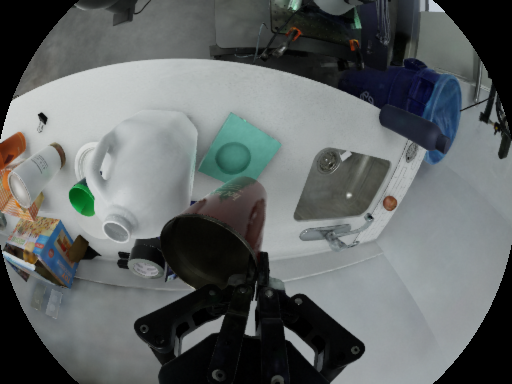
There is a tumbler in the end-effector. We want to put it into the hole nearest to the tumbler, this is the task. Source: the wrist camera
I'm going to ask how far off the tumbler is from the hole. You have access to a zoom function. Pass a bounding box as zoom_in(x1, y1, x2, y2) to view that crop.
zoom_in(150, 60, 370, 280)
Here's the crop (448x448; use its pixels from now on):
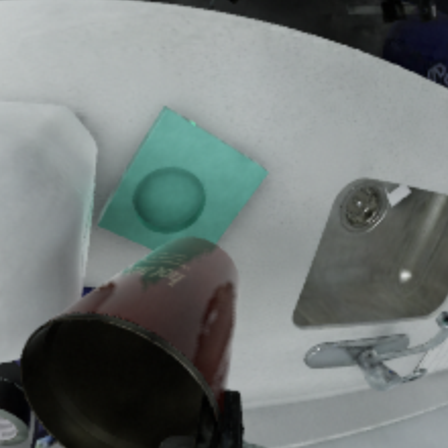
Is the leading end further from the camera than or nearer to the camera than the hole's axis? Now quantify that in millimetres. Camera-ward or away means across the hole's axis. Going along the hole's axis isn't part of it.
Unclear from this view: probably between 9 mm nearer and 1 mm further. A closer look or another angle would help.
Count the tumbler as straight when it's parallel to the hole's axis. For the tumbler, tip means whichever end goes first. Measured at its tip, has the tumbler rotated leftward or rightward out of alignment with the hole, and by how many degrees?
Rightward, 19°
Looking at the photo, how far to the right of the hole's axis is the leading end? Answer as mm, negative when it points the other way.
1
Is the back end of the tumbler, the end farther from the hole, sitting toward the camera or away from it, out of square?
Toward the camera
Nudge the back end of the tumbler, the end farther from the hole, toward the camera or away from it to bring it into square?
Away from it
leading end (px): x=192, y=282
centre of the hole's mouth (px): x=169, y=201
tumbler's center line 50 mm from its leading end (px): x=173, y=313
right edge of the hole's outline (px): x=204, y=191
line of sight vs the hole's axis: 26 deg
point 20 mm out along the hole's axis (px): x=171, y=210
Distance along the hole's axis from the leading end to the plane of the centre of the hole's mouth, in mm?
Unclear at this size: about 122 to 161 mm. A closer look would help.
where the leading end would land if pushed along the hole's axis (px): x=169, y=200
